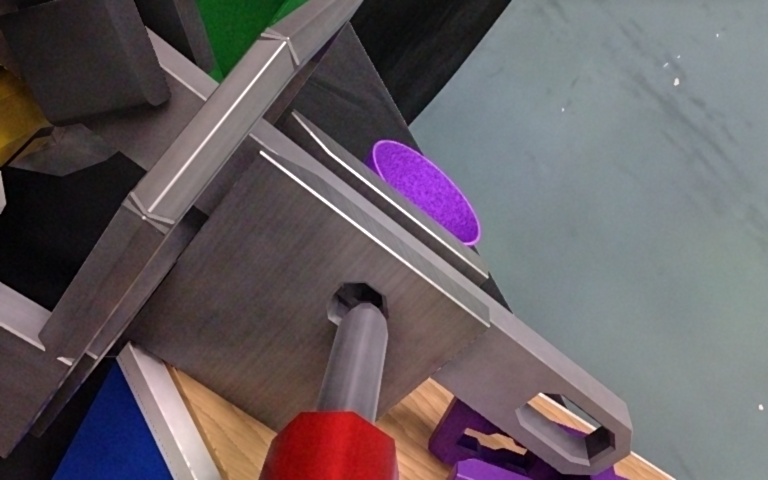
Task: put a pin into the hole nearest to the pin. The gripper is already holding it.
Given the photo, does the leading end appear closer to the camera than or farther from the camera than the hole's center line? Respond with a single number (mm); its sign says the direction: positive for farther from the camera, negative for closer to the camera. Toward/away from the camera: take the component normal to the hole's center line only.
-0.5
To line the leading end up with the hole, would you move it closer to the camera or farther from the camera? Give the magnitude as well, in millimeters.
farther, 0.5 mm
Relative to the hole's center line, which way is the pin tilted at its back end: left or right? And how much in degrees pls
right, 2 deg
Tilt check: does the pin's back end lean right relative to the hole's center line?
yes
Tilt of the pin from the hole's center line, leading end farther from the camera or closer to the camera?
farther
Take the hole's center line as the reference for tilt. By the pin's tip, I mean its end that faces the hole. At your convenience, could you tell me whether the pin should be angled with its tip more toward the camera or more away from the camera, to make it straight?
Toward
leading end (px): (367, 312)
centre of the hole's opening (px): (357, 307)
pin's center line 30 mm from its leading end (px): (340, 437)
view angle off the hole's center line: 37 deg
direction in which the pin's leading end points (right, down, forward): [0.10, -0.46, 0.88]
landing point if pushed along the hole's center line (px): (368, 308)
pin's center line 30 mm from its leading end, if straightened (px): (332, 442)
